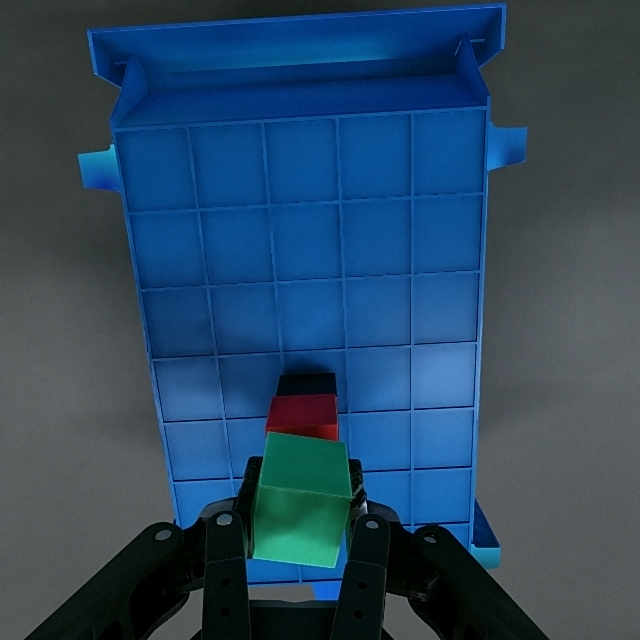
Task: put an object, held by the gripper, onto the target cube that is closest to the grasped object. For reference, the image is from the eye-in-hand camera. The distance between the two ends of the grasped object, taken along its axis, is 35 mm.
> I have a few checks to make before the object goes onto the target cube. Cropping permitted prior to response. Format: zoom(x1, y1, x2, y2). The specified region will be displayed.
zoom(210, 380, 390, 560)
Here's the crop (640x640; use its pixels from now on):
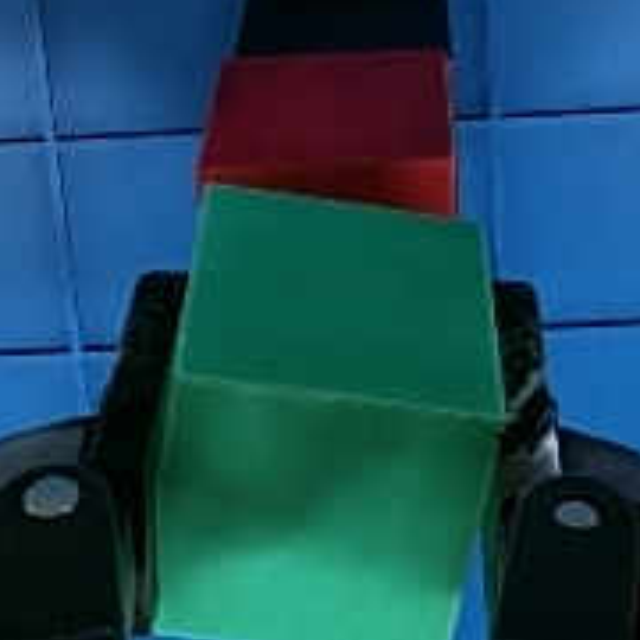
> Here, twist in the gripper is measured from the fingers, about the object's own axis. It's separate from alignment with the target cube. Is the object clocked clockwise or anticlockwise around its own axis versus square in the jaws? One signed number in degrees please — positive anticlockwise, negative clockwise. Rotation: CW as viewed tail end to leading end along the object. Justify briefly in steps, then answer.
Across its leading end, its midline runs from (186, 297) to (457, 335)
Square in the fingers, that would run from (185, 316) to (460, 315)
So it's rolled about 10° clockwise
Answer: -10
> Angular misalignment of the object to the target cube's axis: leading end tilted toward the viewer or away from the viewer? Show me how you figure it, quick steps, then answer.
Leading end at (322, 316)
30 mm back along its center line: (315, 494)
If it were straight, that would be at (311, 478)
The difference has a component of 16.5 px away from the viewer
At about 7.75 px/mm, that's 16.5 / 7.75 = 2.1 mm
Its tail end leans asin(2.1 / 30) = 4° that way, so its leading end points toward the viewer
Answer: Toward
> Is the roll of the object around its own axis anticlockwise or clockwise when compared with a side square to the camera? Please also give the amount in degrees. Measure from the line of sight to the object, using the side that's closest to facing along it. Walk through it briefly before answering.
Across its leading end, its midline runs from (186, 297) to (457, 335)
Square to the camera, that would run from (185, 311) to (459, 320)
So it's rolled about 7° clockwise
Answer: 7° clockwise
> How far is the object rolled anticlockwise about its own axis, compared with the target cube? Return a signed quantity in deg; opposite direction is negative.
-13
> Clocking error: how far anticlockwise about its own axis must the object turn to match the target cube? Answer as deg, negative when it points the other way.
13
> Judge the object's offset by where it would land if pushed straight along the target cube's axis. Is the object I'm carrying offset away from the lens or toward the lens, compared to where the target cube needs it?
It's offset toward the lens.
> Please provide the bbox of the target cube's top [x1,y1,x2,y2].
[193, 156, 465, 394]
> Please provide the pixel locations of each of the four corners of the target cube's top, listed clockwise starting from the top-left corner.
(193, 168), (455, 156), (465, 383), (213, 394)
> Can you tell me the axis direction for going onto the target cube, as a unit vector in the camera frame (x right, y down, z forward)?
[0.00, -0.27, 0.96]
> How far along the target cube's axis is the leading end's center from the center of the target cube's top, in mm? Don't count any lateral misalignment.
15.3 mm
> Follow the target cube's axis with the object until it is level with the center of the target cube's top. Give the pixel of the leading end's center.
(327, 250)
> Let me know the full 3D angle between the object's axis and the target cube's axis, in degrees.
4
